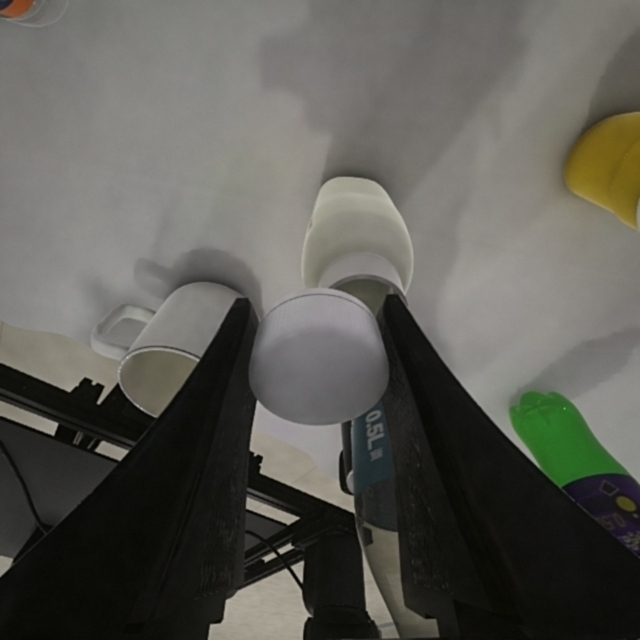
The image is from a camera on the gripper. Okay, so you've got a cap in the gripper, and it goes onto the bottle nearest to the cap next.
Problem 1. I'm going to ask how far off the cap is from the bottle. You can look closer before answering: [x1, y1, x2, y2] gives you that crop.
[180, 200, 490, 510]
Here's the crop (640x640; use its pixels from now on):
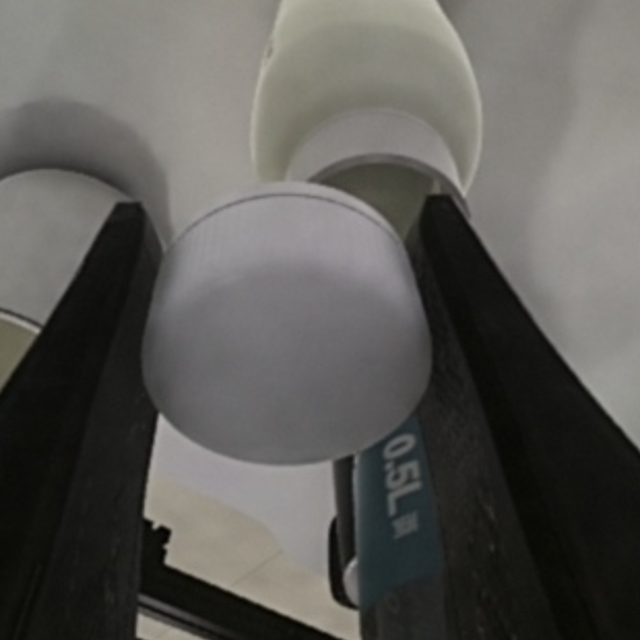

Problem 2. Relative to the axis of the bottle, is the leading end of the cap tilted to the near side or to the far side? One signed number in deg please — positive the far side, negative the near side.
0.8

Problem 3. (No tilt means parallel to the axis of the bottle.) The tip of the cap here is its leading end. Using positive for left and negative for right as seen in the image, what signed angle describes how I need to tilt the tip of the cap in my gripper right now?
-4.3°
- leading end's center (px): x=285, y=294
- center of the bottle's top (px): x=375, y=239
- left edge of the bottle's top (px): x=279, y=241
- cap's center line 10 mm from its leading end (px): x=286, y=338
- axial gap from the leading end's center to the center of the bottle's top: 17 mm
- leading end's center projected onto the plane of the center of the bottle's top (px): x=291, y=236
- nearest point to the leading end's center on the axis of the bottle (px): x=381, y=299
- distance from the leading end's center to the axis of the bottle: 15 mm
